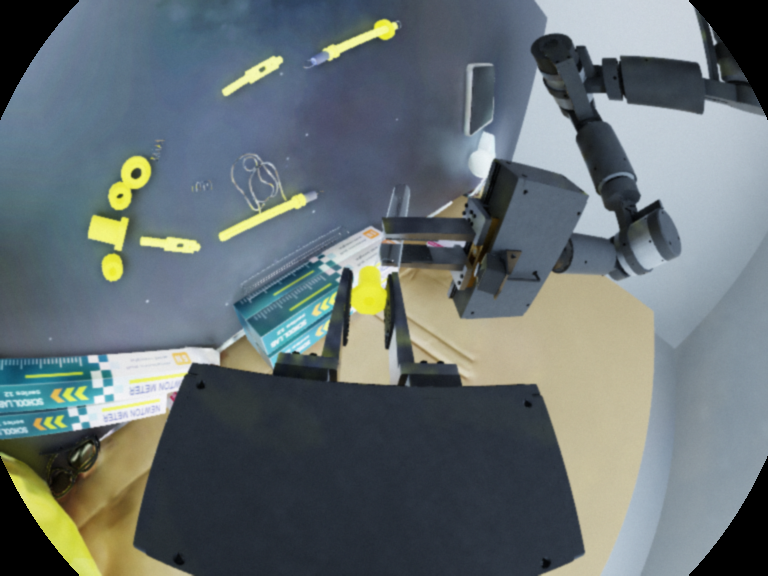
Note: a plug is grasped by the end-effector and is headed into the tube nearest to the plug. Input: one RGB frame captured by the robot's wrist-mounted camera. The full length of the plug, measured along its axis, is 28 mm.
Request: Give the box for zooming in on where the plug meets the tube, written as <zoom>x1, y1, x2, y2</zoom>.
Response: <zoom>330, 220, 430, 320</zoom>
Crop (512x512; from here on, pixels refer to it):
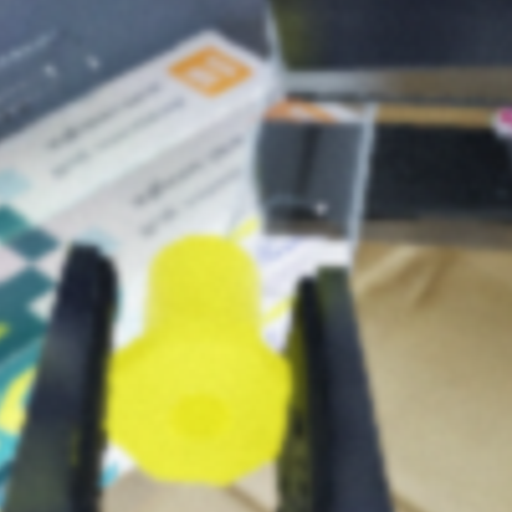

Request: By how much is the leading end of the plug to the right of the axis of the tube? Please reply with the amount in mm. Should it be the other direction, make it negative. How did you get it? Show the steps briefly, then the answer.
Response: Leading end at (203, 279), tube at (288, 251)
Gap along the axis ≈ 9.4 mm
Pushed straight in, it lands at (214, 237)
Its miss has a component of 75.2 px to the left
Scale that way ≈ 6.98 px/mm
Offset = 75.2 / 6.98 = 10.8 mm
Final answer: -10.8

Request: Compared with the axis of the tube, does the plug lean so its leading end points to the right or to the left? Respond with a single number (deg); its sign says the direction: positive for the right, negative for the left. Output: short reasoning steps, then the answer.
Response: Leading end at (203, 279)
20 mm back along its center line: (200, 373)
If it were straight, that would be at (178, 379)
The difference has a component of 20.8 px to the right
At about 7.78 px/mm, that's 20.8 / 7.78 = 2.7 mm
Its tail end leans asin(2.7 / 20) = 8° that way, so its leading end points to the left
Final answer: -8
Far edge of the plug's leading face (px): (195, 324)
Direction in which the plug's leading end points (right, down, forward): [-0.02, -0.64, 0.77]
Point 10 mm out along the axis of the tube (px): (279, 296)
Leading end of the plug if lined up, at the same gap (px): (280, 294)
